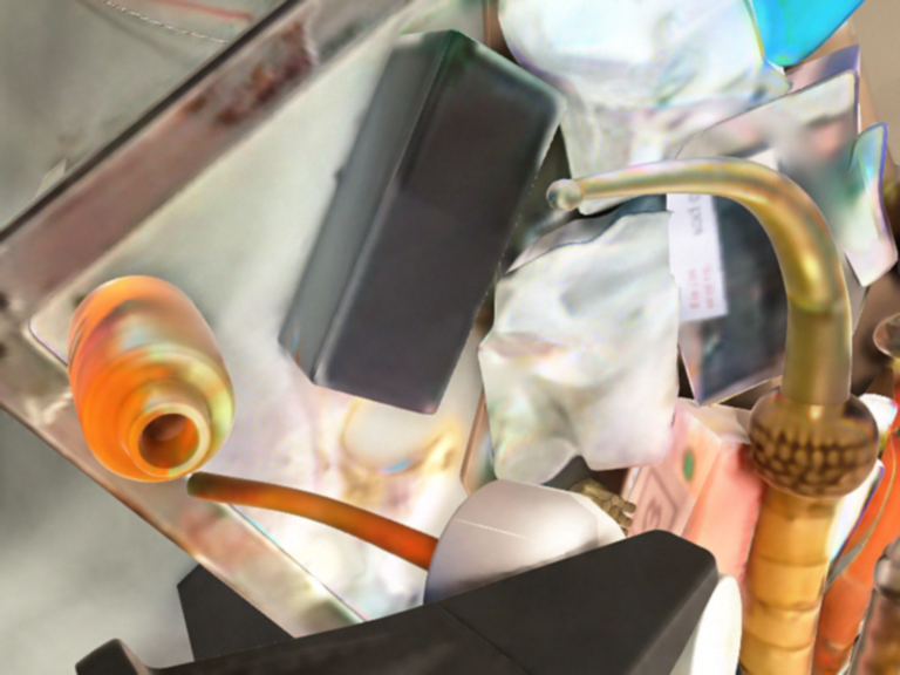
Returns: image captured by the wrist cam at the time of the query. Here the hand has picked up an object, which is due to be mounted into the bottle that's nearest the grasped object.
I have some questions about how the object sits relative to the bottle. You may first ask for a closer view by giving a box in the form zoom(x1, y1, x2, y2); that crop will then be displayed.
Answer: zoom(60, 360, 300, 600)
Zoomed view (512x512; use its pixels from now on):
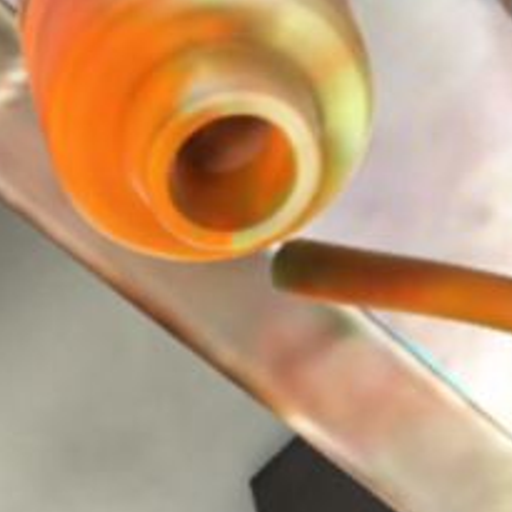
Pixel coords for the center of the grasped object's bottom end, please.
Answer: (292, 265)
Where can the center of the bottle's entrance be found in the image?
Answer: (234, 172)
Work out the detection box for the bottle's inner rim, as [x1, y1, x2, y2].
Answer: [170, 114, 296, 229]
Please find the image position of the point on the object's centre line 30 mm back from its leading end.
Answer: (460, 315)
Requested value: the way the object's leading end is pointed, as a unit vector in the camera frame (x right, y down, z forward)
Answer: [-0.79, -0.06, 0.61]
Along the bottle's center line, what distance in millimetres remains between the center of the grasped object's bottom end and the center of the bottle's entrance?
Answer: 11.7 mm
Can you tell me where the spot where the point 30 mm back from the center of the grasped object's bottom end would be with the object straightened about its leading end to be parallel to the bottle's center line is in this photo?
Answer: (337, 394)
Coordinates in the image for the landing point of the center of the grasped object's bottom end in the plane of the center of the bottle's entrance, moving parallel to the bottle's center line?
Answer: (278, 224)
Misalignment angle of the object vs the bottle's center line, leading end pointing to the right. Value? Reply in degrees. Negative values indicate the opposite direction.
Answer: -27.8
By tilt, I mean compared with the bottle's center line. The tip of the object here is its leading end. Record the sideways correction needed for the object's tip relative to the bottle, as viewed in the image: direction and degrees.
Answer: Right, 27.8°
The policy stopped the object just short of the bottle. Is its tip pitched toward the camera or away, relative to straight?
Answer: Its tip is pitched away from the camera.
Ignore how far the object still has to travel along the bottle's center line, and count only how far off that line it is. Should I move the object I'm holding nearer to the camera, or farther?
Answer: I should move it nearer.
